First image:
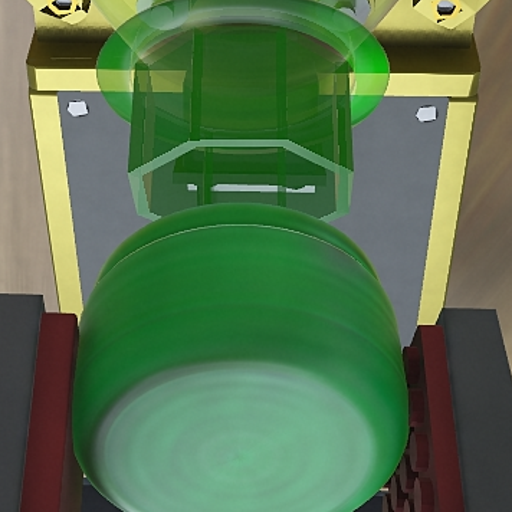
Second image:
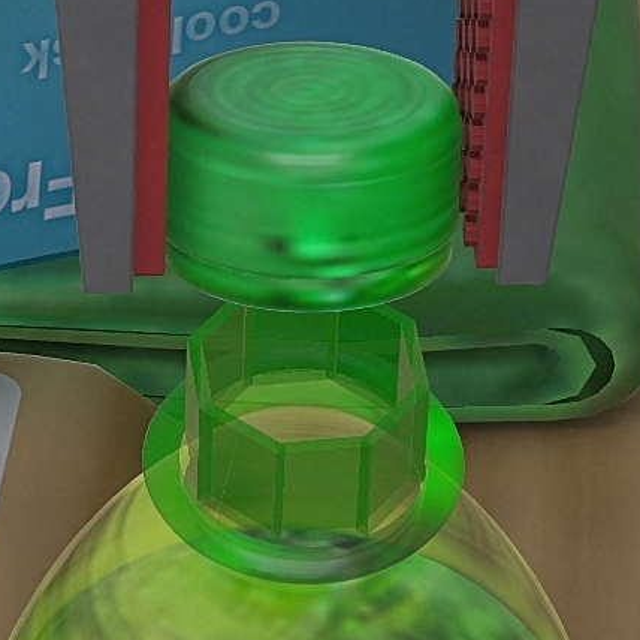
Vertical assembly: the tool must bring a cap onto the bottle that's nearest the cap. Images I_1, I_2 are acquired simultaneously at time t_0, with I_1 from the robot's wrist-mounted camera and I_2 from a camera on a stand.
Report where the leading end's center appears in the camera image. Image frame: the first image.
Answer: [237, 307]
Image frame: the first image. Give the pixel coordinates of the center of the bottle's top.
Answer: [241, 194]
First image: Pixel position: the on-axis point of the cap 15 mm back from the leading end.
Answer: [239, 436]
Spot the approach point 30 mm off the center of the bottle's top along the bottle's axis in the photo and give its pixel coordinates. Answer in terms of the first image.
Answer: [238, 489]
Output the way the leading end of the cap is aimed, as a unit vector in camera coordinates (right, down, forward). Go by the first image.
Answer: [-0.01, -0.60, 0.80]
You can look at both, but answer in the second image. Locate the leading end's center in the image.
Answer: [307, 253]
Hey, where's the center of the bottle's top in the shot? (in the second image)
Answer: [308, 364]
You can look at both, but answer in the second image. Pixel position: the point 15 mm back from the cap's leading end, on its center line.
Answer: [308, 110]
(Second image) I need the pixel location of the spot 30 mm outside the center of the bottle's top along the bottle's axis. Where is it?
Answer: [318, 147]
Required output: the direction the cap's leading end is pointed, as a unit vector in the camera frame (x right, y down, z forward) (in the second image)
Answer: [0.00, 0.91, 0.42]
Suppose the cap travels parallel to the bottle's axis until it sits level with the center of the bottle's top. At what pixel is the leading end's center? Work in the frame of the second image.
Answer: [302, 348]
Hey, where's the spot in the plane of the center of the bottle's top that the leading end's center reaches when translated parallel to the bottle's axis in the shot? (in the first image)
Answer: [238, 184]
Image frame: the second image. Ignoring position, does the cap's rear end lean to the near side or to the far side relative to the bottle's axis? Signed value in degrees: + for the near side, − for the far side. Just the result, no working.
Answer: -21
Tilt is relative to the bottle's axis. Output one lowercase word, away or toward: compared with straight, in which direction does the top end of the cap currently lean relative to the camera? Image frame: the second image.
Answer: away
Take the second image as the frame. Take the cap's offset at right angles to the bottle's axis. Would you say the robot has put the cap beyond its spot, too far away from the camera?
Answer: Yes
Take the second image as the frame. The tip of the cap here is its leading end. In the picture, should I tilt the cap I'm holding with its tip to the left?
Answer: Yes
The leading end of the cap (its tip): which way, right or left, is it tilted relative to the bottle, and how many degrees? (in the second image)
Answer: Right, 2°
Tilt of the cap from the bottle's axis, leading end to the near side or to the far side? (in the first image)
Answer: far side
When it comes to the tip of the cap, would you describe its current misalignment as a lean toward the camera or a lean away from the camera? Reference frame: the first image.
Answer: Away
